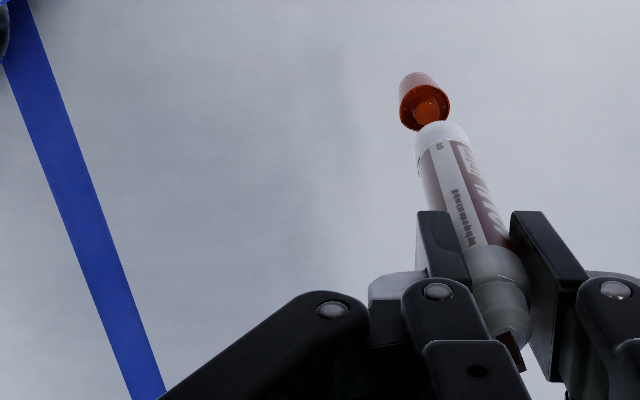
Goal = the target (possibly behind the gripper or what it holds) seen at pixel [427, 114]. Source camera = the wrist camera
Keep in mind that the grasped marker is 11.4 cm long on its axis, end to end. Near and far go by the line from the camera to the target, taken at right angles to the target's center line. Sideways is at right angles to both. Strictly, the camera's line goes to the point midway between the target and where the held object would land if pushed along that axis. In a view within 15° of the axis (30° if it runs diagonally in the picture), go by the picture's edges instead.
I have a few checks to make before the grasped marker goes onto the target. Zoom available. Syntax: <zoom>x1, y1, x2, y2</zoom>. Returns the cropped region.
<zoom>400, 80, 530, 210</zoom>
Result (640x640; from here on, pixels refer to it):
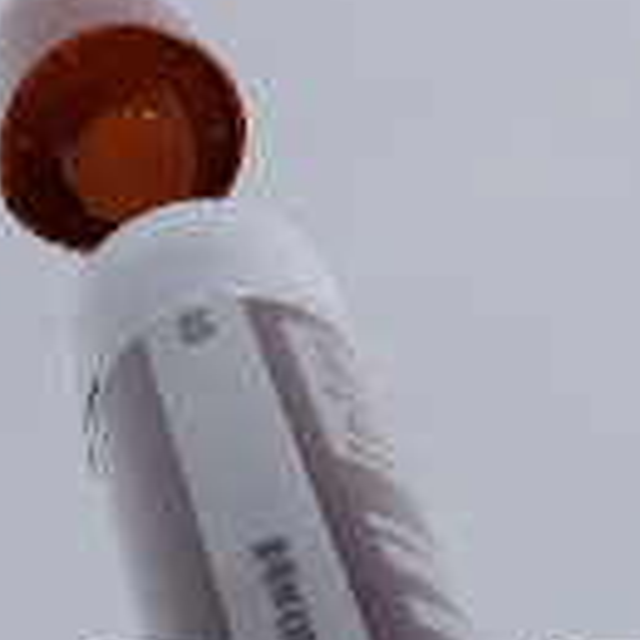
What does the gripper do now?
It's lined up and straight, so push it straight on.
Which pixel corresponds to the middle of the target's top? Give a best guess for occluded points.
[133, 167]
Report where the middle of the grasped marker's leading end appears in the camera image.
[198, 327]
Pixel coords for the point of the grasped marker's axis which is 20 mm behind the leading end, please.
[239, 447]
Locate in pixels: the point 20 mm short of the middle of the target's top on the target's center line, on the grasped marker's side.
[174, 266]
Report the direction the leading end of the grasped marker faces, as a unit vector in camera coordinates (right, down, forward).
[0.02, -0.43, 0.90]
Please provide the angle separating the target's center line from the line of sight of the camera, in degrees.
21
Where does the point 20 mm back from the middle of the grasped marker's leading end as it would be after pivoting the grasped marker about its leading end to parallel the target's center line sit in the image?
[250, 451]
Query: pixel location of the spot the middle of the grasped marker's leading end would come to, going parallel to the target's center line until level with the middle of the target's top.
[132, 167]
